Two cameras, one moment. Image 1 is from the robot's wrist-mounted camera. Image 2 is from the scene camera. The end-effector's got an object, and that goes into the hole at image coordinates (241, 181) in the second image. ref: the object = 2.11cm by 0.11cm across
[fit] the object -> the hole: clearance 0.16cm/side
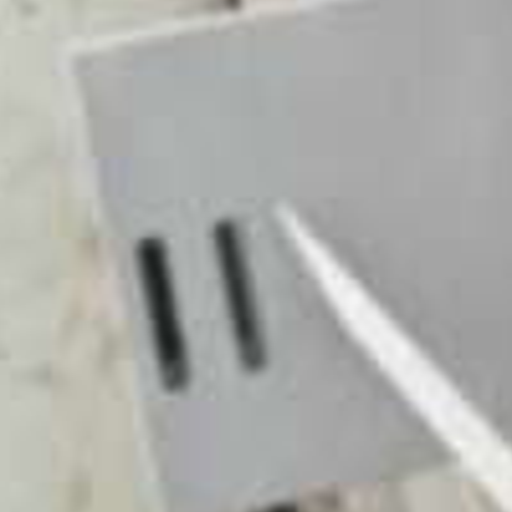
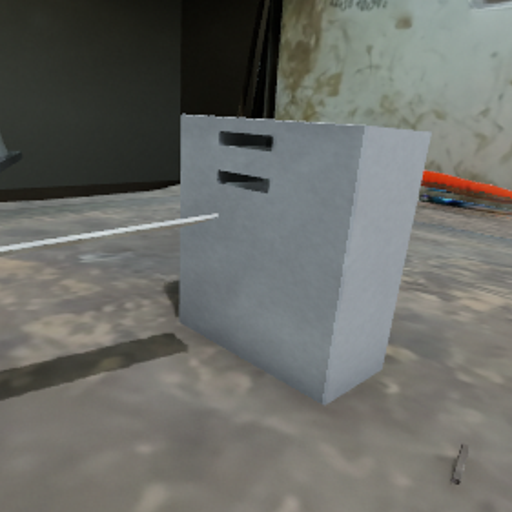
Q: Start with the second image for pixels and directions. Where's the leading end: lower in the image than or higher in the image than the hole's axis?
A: lower

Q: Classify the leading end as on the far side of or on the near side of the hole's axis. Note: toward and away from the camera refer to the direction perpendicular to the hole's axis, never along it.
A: near side

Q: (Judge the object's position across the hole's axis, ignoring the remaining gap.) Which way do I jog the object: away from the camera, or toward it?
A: away

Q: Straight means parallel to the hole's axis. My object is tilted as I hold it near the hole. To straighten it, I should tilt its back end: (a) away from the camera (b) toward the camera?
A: b

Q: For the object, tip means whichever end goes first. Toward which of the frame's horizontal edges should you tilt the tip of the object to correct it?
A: Toward the bottom edge

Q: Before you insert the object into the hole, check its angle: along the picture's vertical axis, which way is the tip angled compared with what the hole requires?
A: Up

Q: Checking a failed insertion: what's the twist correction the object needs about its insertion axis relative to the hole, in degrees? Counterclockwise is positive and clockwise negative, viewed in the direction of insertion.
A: -19°

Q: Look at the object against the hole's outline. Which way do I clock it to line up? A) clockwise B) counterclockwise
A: A

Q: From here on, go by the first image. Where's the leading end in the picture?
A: (313, 263)

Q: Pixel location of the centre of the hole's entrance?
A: (241, 295)

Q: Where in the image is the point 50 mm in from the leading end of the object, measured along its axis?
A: (424, 386)

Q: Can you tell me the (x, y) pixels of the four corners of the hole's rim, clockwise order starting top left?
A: (212, 223), (239, 217), (270, 367), (242, 373)

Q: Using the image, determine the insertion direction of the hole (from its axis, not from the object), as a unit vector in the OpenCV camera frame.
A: [-0.19, 0.05, 0.98]

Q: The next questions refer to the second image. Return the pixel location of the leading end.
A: (201, 220)

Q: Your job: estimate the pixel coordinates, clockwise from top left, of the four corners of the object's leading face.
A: (187, 222), (217, 213), (218, 217), (187, 226)

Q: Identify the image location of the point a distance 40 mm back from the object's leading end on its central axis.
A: (57, 243)

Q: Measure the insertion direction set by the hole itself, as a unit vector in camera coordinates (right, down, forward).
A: [0.71, -0.22, 0.67]

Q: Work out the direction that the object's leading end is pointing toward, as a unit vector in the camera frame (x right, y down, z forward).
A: [0.82, -0.24, 0.51]

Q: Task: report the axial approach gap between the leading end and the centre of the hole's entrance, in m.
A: 0.021 m

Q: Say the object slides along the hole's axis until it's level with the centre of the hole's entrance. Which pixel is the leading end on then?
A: (252, 214)

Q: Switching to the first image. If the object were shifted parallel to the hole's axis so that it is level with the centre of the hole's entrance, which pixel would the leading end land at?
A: (293, 244)

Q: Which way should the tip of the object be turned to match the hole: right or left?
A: Right
